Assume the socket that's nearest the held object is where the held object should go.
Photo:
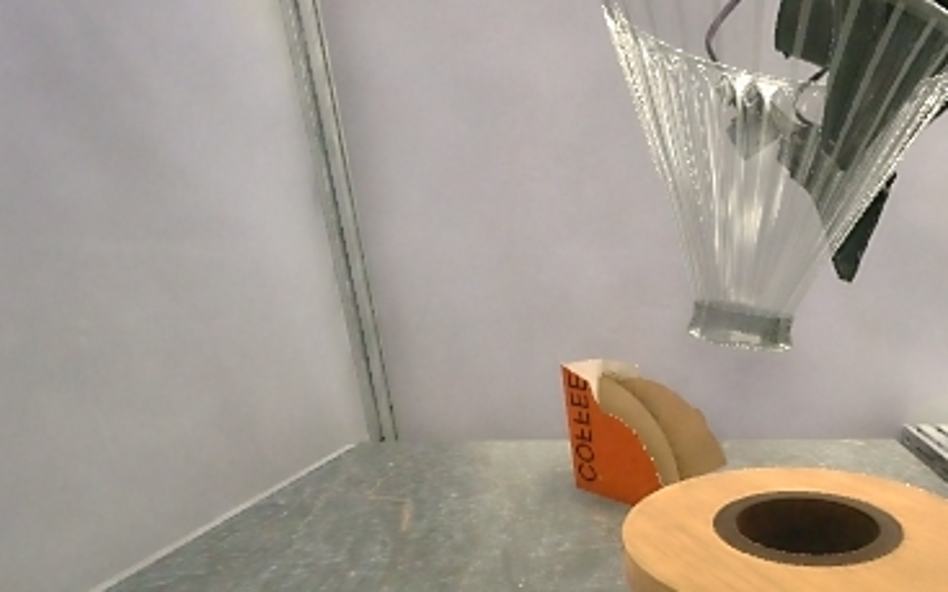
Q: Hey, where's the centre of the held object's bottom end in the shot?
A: [739, 341]

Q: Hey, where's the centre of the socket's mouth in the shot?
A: [806, 523]

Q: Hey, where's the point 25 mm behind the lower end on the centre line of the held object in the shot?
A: [752, 255]

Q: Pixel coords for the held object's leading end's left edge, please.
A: [686, 332]

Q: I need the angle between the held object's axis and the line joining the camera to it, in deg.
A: 82

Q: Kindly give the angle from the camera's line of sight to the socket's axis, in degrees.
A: 67

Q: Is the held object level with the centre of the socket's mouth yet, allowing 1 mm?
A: No

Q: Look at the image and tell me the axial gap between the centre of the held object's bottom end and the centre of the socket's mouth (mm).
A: 56

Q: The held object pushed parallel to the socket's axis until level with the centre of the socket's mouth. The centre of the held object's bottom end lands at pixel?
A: [735, 508]

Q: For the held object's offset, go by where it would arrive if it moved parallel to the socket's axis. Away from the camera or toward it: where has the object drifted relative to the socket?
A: Away from it

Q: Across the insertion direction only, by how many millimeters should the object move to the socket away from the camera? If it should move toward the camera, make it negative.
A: -10 mm

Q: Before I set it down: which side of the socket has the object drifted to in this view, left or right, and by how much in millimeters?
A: Left, 24 millimeters

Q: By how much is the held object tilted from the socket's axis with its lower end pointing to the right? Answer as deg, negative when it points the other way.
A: -8

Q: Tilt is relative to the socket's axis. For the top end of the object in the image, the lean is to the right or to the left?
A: right

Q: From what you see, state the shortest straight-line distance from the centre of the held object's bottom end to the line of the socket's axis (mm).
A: 26
